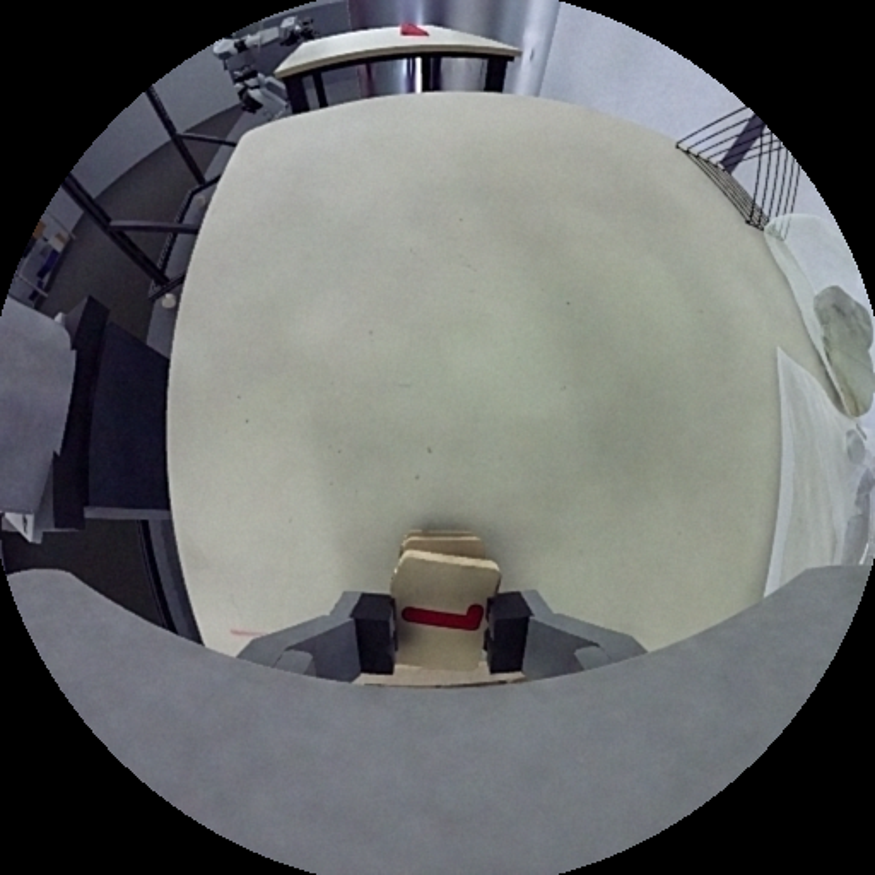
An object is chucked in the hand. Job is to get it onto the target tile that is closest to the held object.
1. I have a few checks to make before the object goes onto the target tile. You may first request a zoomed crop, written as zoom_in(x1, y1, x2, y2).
zoom_in(320, 490, 530, 700)
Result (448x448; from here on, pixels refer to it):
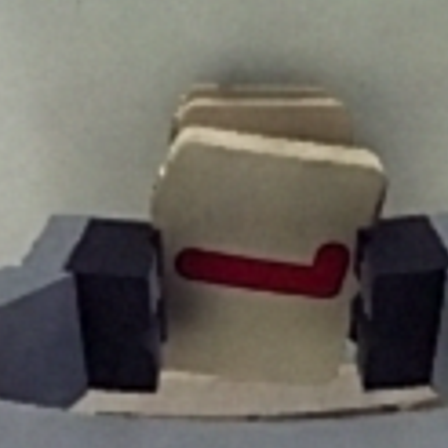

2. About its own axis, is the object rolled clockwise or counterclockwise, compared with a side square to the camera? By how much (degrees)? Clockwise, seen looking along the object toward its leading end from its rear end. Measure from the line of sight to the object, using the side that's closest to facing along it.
10.5 deg clockwise

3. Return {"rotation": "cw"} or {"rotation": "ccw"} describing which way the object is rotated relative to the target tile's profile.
{"rotation": "cw"}

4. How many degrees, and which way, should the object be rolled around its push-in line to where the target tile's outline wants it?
9.2° counterclockwise.

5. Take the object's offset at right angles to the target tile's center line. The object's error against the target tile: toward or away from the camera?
Away

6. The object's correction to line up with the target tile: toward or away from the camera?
Toward

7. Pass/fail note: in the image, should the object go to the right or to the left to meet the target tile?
To the right

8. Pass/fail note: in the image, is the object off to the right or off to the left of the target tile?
Off to the left

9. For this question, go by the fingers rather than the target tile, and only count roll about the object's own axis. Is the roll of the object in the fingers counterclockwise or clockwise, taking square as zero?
clockwise

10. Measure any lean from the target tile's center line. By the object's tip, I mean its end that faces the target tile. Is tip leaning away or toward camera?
toward

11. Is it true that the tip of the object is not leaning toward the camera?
No

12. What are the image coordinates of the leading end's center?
(252, 256)

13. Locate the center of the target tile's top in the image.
(261, 216)

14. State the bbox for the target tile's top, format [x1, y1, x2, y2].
[169, 103, 354, 318]

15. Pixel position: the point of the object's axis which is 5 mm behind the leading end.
(252, 275)

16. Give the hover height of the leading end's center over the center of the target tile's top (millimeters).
14

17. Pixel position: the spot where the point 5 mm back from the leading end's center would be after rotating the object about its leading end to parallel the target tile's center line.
(253, 269)

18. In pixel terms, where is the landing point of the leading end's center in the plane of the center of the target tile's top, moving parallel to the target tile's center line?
(250, 226)
